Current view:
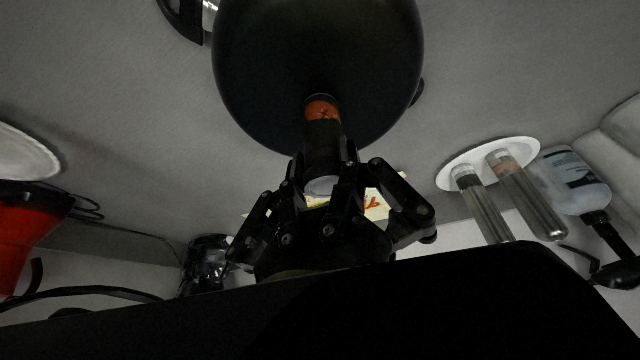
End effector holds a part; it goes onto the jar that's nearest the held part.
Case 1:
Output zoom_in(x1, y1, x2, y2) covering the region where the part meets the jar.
zoom_in(280, 120, 380, 220)
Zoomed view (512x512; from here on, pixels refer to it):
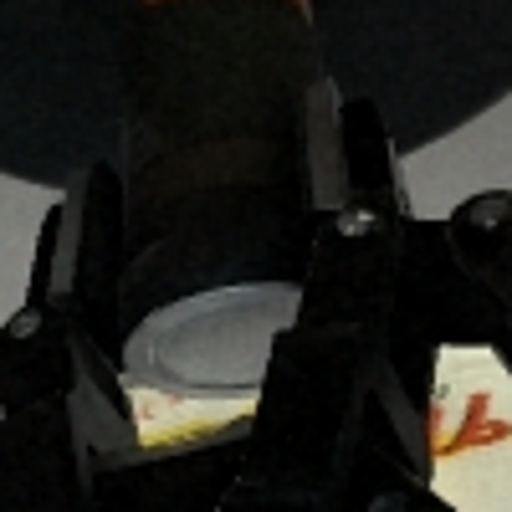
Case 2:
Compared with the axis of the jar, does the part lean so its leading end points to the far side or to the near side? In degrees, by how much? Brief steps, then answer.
If it were straight, the part would be seen about 55° from end-on
It's seen about 60° from end-on
Its back end leans 60 - 55 = 5° to the far side, so its leading end points to the near side
Answer: near side, 5°
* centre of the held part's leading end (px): (234, 283)
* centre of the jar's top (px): (239, 256)
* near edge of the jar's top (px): (231, 182)
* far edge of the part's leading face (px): (240, 335)
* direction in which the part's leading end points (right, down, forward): [-0.12, -0.87, 0.48]
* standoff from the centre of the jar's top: 6.9 mm
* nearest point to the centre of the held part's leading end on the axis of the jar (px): (243, 288)
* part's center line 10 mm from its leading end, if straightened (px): (239, 332)
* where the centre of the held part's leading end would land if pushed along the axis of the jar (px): (231, 251)
